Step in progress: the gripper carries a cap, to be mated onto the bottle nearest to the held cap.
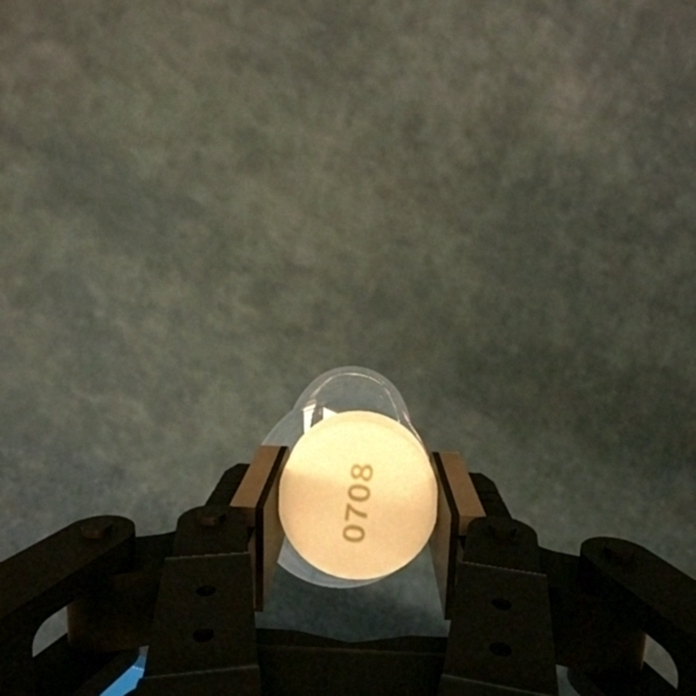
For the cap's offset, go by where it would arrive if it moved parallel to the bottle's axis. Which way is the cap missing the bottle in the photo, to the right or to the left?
It's missing it to the right.

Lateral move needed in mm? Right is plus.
-4 mm

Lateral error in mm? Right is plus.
4 mm

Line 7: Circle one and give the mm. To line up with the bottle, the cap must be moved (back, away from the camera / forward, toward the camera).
Back, away from the camera, 16 mm
